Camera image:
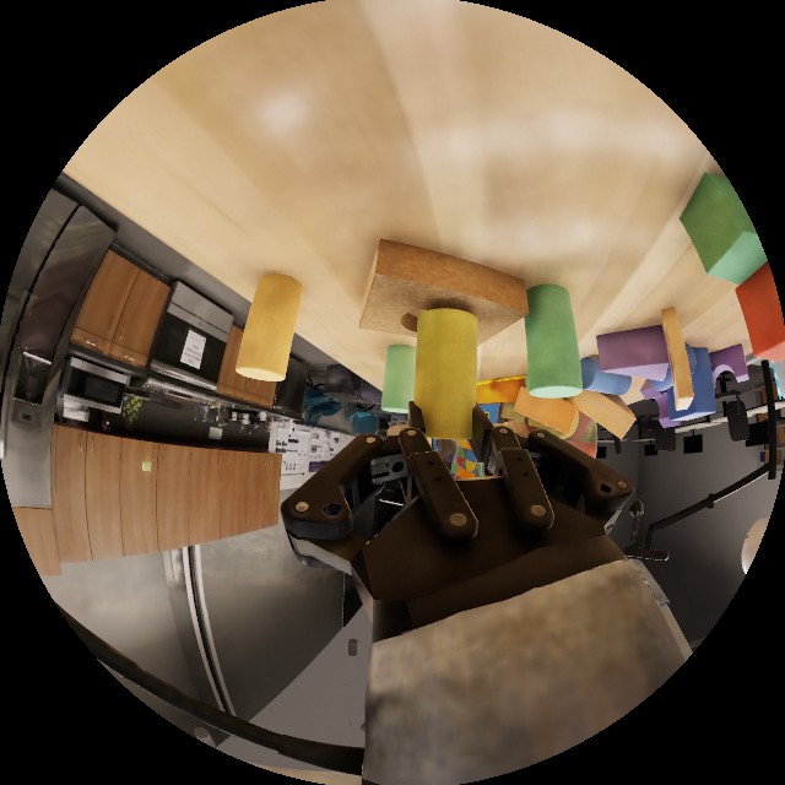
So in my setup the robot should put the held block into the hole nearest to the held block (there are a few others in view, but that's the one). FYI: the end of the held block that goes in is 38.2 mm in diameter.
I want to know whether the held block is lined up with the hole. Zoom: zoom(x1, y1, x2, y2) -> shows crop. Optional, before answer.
zoom(310, 180, 600, 470)
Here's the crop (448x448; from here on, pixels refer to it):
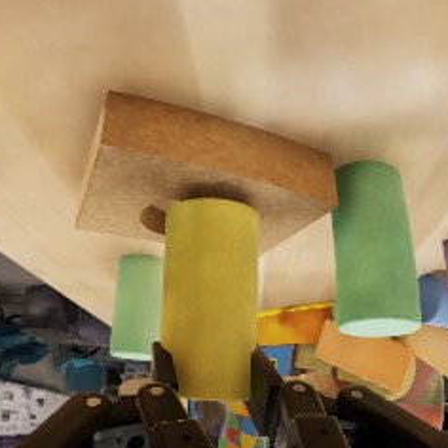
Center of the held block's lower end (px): (212, 213)
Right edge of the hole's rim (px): (226, 223)
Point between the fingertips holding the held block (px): (203, 361)
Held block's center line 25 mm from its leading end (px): (210, 273)
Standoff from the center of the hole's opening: 4.9 mm
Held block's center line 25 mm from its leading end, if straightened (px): (211, 270)
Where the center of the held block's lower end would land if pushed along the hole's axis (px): (212, 203)
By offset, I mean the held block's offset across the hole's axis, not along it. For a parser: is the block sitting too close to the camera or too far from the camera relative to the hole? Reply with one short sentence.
It is too close to the camera.
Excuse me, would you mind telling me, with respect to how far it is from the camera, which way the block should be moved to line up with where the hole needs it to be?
Farther from the camera
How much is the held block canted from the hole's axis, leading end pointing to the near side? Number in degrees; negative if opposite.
8
